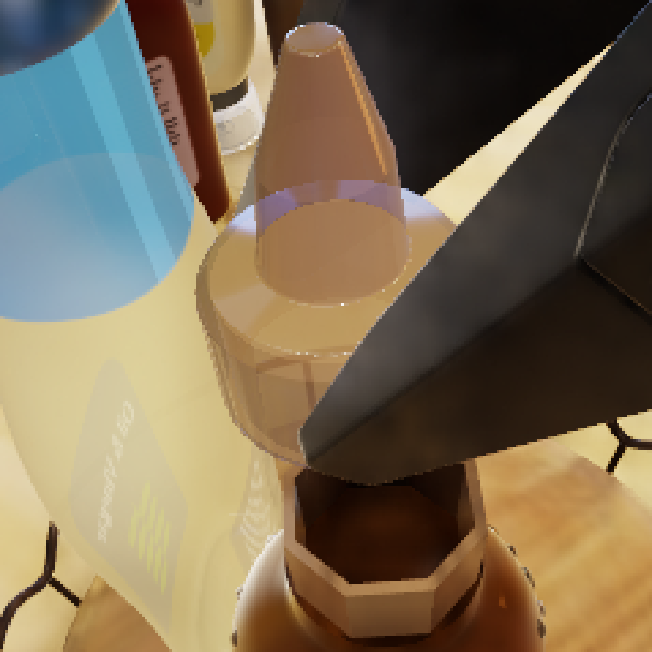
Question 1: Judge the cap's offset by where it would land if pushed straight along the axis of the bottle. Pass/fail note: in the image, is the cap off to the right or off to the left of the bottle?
Off to the left
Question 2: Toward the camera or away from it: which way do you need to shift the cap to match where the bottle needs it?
Toward
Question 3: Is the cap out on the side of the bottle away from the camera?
Yes
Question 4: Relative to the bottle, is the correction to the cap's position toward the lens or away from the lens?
Toward the lens
